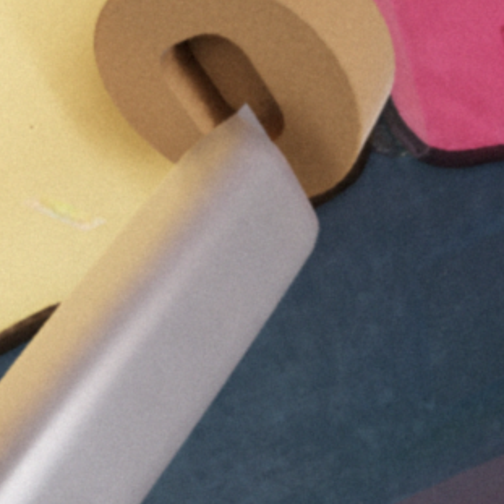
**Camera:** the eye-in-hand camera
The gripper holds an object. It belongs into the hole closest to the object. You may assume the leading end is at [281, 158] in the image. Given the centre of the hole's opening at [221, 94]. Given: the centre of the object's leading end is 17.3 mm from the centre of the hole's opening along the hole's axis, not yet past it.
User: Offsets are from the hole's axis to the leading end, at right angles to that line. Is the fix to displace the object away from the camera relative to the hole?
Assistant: Yes
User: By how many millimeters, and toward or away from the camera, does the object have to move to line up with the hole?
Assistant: 8.4 mm away from the camera.
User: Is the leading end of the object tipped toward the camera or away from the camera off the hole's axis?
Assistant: toward
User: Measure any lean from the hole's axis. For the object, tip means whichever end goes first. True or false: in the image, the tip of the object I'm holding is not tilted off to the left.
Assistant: True
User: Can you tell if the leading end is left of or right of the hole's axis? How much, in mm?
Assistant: right, 22.7 mm
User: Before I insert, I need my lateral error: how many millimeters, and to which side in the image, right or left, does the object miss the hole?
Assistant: 22.7 mm, right
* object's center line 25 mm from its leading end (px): [240, 213]
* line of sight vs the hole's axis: 41°
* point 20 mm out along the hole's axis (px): [192, 129]
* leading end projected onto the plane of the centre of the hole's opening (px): [302, 126]
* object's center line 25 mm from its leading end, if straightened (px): [245, 213]
